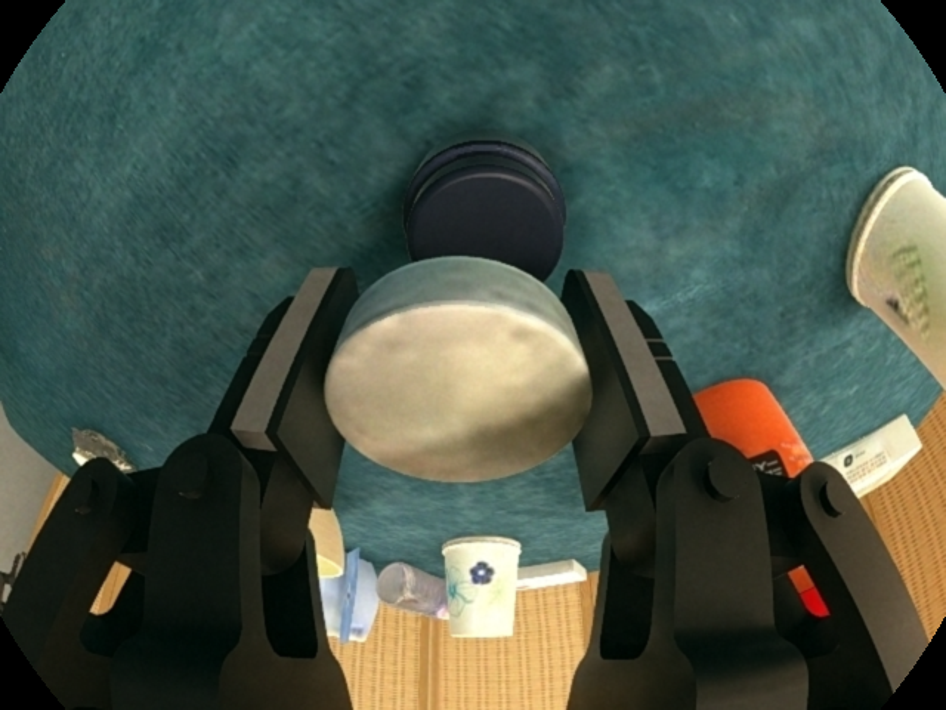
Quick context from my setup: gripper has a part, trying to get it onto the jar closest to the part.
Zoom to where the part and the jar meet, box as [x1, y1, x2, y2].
[290, 20, 760, 490]
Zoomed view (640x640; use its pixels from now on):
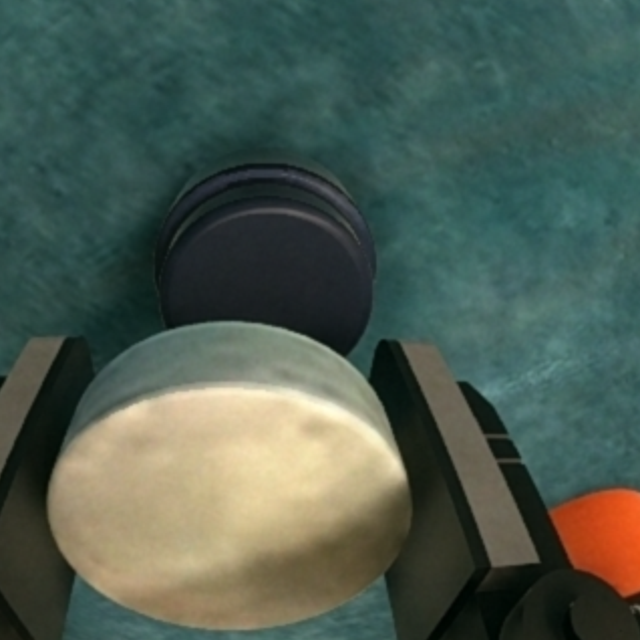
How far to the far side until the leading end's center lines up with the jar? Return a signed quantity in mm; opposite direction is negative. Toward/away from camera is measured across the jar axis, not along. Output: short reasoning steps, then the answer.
Leading end at [230, 464], jar at [266, 306]
Gap along the axis ≈ 26.4 mm
Pushed straight on, it lands at [236, 349]
Its miss has a component of 43.8 px to the far side
Scale that way ≈ 5.39 px/mm
Offset = 43.8 / 5.39 = 8.1 mm
Final answer: -8.1
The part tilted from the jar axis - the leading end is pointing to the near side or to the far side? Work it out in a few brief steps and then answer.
Leading end at [230, 464]
10 mm back along its center line: [229, 526]
If it were straight, that would be at [226, 528]
The difference has a component of 2.5 px to the near side
At about 5.49 px/mm, that's 2.5 / 5.49 = 0.5 mm
Its rear end leans asin(0.5 / 10) = 3° that way, so its leading end points to the far side
Final answer: far side
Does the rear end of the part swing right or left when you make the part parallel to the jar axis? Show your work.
Leading end at [230, 464]
10 mm back along its center line: [229, 526]
If it were straight, that would be at [226, 528]
The difference has a component of 2.4 px right
At about 9.0 px/mm, that's 2.4 / 9.0 = 0.3 mm
Its rear end leans asin(0.3 / 10) = 2° that way, so its leading end points left
Final answer: left
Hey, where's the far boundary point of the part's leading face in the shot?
[232, 560]
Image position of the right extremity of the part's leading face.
[386, 464]
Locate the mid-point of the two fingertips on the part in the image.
[231, 414]
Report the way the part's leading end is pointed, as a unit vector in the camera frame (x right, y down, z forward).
[-0.02, -0.67, 0.74]
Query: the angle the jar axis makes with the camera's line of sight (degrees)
28°
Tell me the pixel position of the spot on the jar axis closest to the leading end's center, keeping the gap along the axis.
[270, 415]
